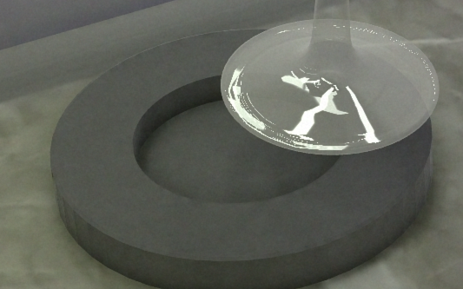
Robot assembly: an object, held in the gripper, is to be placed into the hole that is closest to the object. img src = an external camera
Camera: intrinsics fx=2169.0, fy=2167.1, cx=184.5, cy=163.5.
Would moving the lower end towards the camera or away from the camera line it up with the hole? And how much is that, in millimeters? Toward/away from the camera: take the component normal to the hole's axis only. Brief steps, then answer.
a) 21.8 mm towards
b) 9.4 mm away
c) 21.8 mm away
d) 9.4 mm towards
Lower end at [329, 88], hole at [239, 135]
Gap along the axis ≈ 22.6 mm
Pushed straight in, it lands at [332, 146]
Its miss has a component of 18.2 px towards the camera
Scale that way ≈ 1.93 px/mm
Offset = 18.2 / 1.93 = 9.4 mm
Answer: b
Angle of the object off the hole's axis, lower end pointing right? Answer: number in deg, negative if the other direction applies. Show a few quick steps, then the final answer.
Lower end at [329, 88]
20 mm back along its center line: [331, 35]
If it were straight, that would be at [326, 34]
The difference has a component of 4.7 px right
At about 3.35 px/mm, that's 4.7 / 3.35 = 1.4 mm
Its rear end leans asin(1.4 / 20) = 4° that way, so its lower end points left
Answer: -4
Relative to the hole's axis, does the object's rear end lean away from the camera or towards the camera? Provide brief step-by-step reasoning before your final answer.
Lower end at [329, 88]
20 mm back along its center line: [331, 35]
If it were straight, that would be at [326, 34]
The difference has a component of 1.2 px towards the camera
At about 1.9 px/mm, that's 1.2 / 1.9 = 0.6 mm
Its rear end leans asin(0.6 / 20) = 2° that way, so its lower end points away from the camera
Answer: Towards
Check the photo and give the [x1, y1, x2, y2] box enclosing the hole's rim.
[133, 72, 347, 203]
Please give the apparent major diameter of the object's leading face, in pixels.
217
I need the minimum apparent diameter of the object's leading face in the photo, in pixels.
132
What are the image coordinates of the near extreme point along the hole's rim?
[242, 202]
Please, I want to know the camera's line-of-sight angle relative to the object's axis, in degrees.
53
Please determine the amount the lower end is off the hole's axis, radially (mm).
30.3
